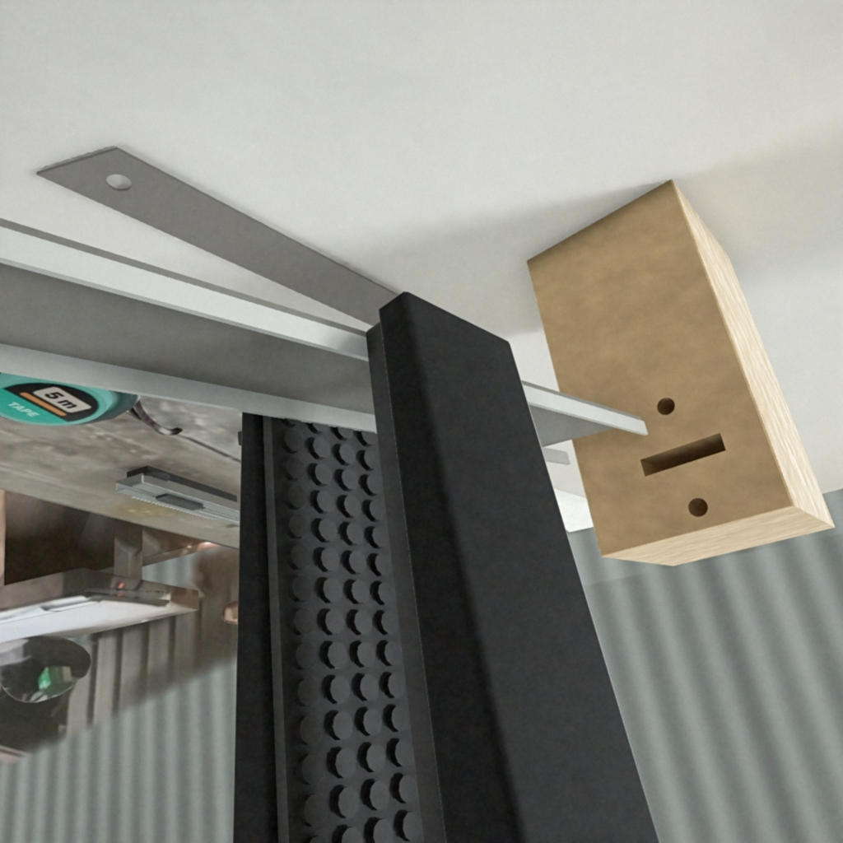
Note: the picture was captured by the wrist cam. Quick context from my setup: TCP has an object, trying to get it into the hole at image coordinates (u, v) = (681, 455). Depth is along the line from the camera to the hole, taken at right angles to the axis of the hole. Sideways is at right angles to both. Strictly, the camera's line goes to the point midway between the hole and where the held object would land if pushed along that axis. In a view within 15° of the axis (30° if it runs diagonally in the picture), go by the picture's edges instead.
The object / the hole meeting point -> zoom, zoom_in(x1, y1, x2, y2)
zoom_in(480, 320, 750, 590)
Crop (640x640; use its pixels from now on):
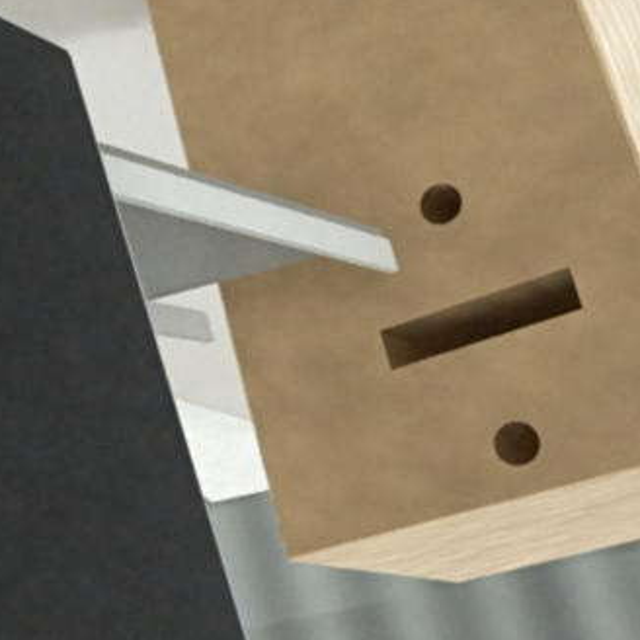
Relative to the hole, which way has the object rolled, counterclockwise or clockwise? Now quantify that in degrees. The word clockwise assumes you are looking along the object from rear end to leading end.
0°
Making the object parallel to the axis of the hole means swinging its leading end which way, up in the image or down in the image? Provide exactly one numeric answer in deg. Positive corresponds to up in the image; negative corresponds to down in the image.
-5
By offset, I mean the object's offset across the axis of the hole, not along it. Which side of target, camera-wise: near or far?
Far.
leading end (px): x=293, y=289
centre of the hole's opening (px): x=477, y=320
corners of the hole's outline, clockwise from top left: x=379, y=330, x=569, y=266, x=583, y=308, x=391, y=370
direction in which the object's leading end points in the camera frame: [0.68, 0.13, 0.72]
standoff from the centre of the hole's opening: 31.9 mm
